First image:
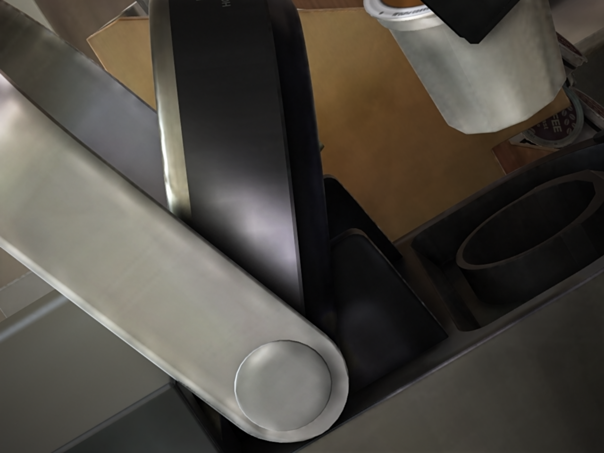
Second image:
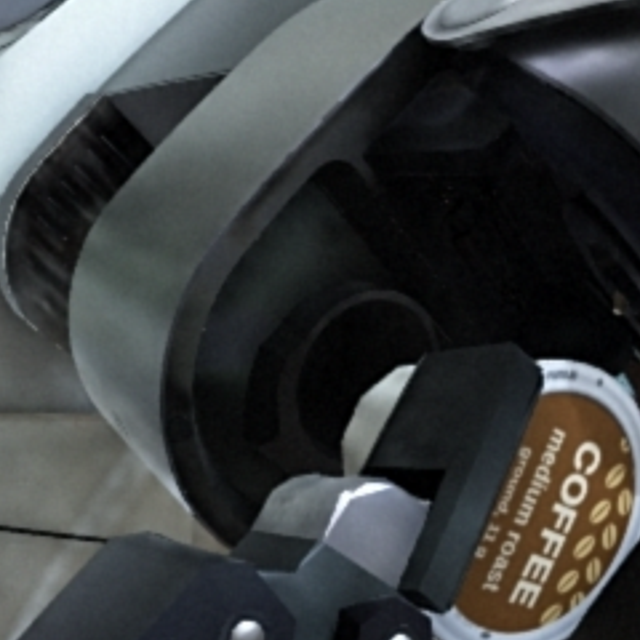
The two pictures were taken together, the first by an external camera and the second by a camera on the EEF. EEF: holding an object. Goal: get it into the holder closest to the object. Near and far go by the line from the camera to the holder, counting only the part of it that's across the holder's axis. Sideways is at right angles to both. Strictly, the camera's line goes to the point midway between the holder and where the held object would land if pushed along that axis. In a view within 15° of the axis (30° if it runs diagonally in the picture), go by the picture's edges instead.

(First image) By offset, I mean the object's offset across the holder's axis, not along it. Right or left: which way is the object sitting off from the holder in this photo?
right
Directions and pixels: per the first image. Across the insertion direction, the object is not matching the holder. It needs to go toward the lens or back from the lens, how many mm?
Back from the lens, 11 mm.
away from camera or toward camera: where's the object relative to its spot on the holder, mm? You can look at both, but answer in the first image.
toward camera, 11 mm
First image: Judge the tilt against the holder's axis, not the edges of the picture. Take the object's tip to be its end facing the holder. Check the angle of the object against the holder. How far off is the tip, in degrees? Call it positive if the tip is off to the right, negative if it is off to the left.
-4.4°
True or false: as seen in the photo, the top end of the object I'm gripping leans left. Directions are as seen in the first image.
False
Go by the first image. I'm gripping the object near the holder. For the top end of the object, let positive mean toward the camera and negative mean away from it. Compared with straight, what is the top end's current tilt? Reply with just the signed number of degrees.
14.5
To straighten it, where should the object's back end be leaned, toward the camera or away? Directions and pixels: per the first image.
It should be leaned away from the camera.
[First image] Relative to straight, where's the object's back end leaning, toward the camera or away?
It's leaning toward the camera.
